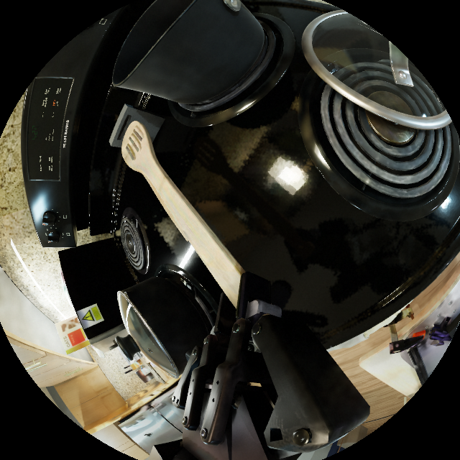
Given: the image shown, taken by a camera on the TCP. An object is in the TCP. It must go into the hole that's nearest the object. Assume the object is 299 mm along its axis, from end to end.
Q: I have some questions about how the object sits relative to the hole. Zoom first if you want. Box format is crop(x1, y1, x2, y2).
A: crop(90, 90, 190, 190)
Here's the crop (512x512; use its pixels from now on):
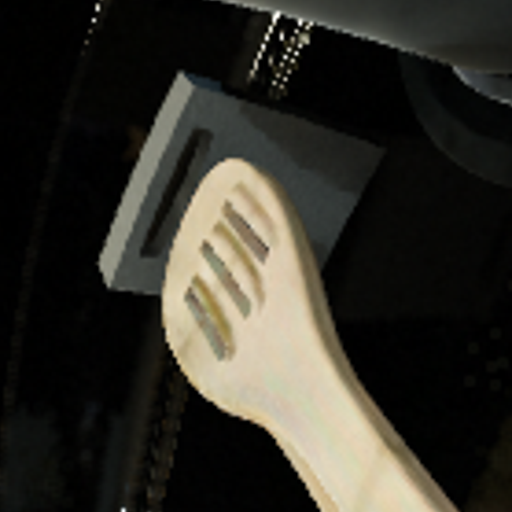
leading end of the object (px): (191, 217)
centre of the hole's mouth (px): (177, 194)
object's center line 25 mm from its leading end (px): (210, 249)
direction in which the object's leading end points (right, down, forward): [-0.62, -0.73, 0.28]
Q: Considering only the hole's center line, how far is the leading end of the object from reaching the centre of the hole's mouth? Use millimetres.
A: Can't tell exactly at this size: about 16 to 48 mm. A closer look would help.
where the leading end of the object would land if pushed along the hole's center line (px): (171, 187)
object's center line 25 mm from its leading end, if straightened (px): (212, 249)
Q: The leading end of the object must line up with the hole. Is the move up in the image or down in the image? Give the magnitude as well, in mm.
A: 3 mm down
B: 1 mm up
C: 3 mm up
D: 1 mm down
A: A
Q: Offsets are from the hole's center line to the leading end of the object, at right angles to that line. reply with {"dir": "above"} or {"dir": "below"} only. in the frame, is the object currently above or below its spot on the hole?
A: {"dir": "above"}
